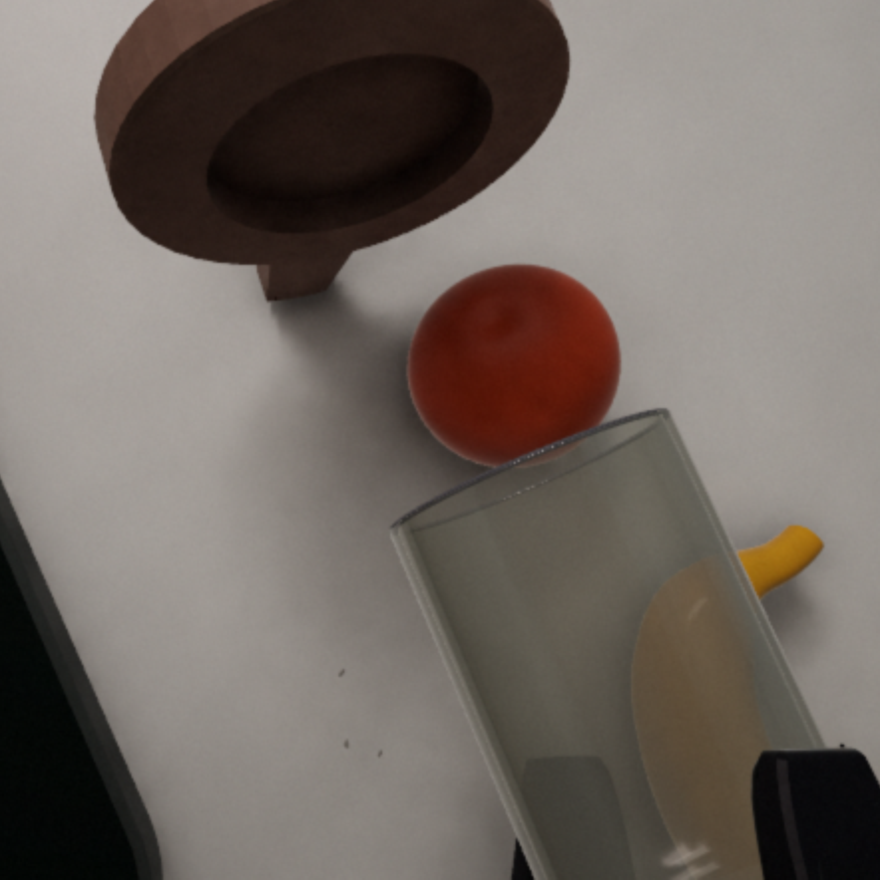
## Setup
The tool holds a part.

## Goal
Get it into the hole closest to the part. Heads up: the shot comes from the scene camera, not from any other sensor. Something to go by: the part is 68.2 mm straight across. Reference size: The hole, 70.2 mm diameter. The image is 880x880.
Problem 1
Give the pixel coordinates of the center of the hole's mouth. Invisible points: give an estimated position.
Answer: (355, 159)

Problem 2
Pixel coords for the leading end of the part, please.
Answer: (527, 472)

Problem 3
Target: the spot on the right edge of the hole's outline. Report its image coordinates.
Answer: (493, 106)

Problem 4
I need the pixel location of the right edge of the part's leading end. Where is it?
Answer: (666, 413)

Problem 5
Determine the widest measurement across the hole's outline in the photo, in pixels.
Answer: 298

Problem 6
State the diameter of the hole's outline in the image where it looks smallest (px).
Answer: 157

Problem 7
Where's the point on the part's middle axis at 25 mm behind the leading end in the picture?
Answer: (575, 578)

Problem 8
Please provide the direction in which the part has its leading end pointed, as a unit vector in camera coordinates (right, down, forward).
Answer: [-0.37, -0.88, 0.29]

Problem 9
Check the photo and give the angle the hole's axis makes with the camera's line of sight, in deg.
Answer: 61

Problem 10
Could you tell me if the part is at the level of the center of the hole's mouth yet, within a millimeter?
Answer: no

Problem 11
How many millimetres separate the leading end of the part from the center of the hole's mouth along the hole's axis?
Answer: 83.3 mm

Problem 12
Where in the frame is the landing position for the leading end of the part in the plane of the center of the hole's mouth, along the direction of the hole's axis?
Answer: (409, 158)

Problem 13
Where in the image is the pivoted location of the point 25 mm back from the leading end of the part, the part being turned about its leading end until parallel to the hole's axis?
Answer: (568, 579)

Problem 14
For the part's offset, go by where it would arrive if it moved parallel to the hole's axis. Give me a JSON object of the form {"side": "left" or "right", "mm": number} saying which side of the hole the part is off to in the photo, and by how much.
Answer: {"side": "right", "mm": 12.5}

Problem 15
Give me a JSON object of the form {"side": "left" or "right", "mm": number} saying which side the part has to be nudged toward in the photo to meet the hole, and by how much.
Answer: {"side": "left", "mm": 12.5}

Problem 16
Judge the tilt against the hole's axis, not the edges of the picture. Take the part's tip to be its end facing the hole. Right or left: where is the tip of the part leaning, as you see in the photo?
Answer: left

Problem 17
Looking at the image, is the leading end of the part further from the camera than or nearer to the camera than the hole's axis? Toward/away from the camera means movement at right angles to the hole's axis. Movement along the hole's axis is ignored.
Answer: further

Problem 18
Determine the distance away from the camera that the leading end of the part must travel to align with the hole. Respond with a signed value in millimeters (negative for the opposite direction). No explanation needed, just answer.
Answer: -8.8

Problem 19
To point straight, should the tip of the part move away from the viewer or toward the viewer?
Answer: toward

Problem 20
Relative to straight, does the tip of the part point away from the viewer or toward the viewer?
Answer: away

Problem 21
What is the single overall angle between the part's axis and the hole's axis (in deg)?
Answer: 6
